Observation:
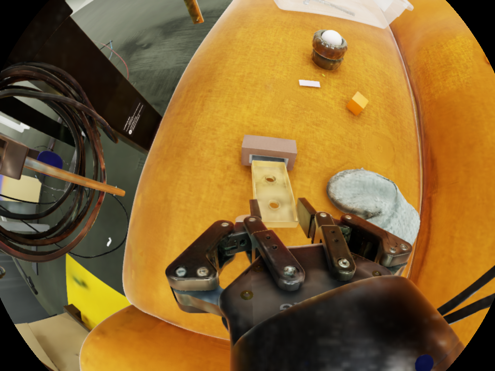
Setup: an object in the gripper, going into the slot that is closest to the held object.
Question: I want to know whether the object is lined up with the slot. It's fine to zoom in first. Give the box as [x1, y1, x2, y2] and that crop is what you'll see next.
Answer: [220, 120, 330, 230]
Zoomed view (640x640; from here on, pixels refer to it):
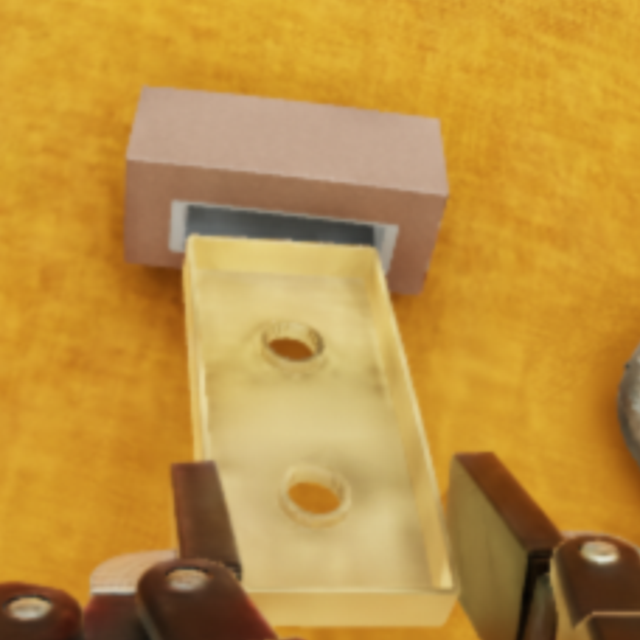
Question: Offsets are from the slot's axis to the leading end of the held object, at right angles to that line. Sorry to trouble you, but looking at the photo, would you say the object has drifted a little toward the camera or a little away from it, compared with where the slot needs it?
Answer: toward
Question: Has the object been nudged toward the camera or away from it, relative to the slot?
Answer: Toward it
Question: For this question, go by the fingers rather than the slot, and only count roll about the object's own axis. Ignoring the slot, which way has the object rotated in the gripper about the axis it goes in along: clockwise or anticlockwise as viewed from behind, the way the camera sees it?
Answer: clockwise
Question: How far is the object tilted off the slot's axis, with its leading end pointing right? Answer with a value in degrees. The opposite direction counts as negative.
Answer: -8
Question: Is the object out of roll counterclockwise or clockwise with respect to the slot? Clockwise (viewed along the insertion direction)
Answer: clockwise
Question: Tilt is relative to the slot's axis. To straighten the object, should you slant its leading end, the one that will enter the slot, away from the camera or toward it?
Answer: toward
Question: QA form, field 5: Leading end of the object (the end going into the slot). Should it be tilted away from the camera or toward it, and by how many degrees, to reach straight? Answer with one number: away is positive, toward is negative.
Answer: -4°
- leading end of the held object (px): x=279, y=257
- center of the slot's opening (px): x=282, y=237
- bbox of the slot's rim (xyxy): [181, 204, 386, 271]
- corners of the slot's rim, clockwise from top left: x=184, y=204, x=386, y=226, x=376, y=271, x=181, y=249
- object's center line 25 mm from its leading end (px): x=293, y=338
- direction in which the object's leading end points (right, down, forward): [-0.02, -0.70, 0.71]
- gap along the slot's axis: 8.3 mm
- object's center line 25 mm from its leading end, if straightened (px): x=274, y=343
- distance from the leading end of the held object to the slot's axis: 1.7 mm
